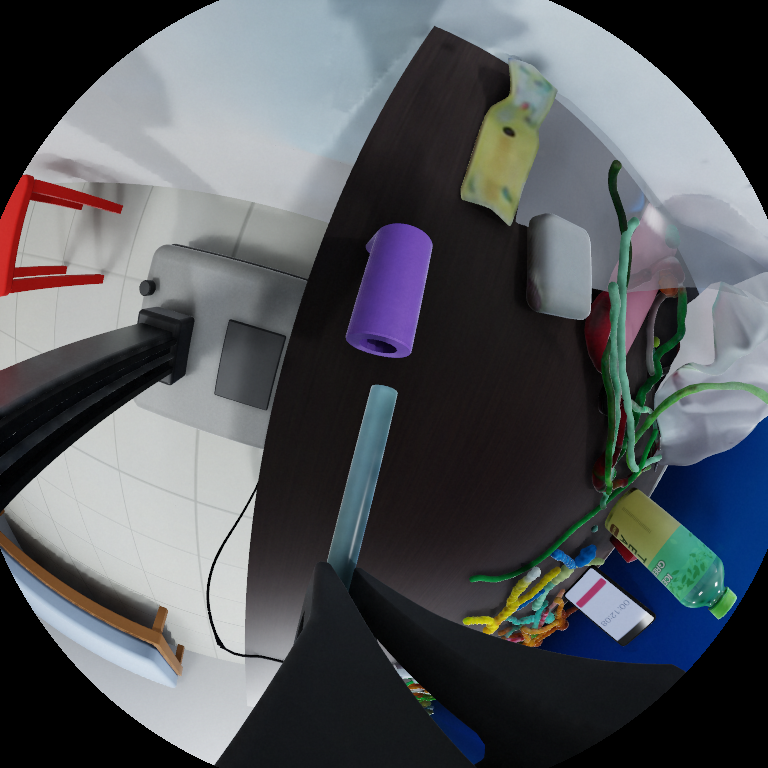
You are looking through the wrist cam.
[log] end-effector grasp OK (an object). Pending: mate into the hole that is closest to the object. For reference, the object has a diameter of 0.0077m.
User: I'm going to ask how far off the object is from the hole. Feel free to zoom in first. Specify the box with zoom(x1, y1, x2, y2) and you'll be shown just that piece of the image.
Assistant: zoom(300, 290, 500, 490)
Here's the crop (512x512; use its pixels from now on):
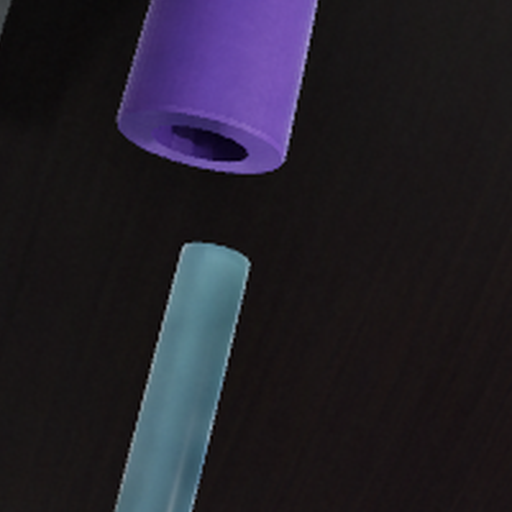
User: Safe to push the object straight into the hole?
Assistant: Not yet. Swing the object's rear end 9° away from the camera, pivoting on its leading end. Move the object 5 mm left and 2 mm away from the camera. Then push it straight in.
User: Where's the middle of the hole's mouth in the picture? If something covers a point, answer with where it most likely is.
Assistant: (199, 144)
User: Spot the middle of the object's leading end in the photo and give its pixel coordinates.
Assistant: (216, 256)
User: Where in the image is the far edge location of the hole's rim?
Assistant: (197, 158)
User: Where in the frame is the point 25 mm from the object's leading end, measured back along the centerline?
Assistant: (160, 479)
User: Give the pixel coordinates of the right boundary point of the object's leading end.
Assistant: (249, 264)
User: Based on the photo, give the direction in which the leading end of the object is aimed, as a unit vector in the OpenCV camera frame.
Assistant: [0.23, -0.92, 0.33]
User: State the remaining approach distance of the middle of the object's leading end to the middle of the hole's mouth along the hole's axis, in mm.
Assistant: 13 mm
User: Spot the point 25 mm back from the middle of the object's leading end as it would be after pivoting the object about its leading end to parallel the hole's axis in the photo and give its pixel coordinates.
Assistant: (165, 477)
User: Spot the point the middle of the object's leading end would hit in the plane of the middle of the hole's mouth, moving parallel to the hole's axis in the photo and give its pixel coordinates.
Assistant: (240, 149)
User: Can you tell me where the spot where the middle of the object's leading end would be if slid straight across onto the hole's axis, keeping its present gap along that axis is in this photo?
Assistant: (174, 249)
